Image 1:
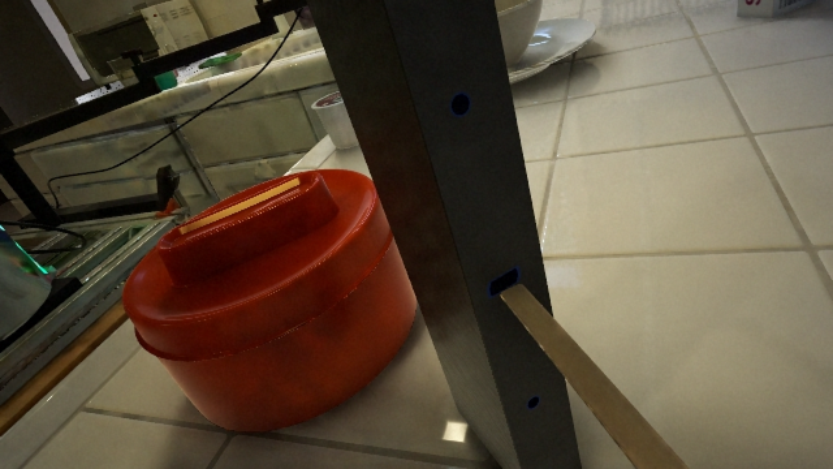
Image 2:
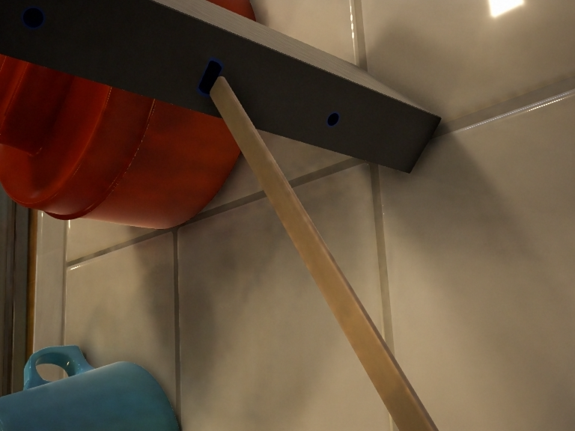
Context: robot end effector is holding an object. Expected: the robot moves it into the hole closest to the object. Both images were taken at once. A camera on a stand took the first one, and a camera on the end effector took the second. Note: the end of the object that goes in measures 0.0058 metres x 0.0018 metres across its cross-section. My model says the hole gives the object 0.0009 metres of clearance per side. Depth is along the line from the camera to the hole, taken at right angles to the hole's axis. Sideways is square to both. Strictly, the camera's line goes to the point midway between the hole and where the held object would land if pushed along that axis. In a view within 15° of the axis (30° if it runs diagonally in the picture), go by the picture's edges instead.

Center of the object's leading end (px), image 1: (511, 289)
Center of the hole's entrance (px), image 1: (504, 282)
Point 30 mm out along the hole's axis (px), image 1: (609, 360)
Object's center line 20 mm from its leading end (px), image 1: (556, 347)
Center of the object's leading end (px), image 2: (216, 84)
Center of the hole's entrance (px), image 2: (210, 77)
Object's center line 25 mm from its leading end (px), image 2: (257, 156)
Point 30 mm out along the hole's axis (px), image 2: (280, 136)
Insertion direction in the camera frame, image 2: [-0.53, -0.51, 0.67]
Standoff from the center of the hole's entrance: 3 mm
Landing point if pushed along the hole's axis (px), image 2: (209, 79)
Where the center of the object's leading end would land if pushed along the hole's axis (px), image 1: (502, 283)
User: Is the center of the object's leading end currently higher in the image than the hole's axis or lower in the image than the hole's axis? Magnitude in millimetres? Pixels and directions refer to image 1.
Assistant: 0 mm
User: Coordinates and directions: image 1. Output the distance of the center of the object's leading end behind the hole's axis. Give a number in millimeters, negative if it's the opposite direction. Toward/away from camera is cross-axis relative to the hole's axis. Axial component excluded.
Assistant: 0
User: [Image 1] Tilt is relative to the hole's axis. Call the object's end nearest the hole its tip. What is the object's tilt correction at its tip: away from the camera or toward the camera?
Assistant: The tip needs 8° toward the camera.
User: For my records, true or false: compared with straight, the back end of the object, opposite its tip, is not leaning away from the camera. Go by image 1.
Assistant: True
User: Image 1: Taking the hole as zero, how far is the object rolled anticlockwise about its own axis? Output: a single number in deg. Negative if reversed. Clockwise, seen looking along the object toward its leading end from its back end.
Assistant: +2
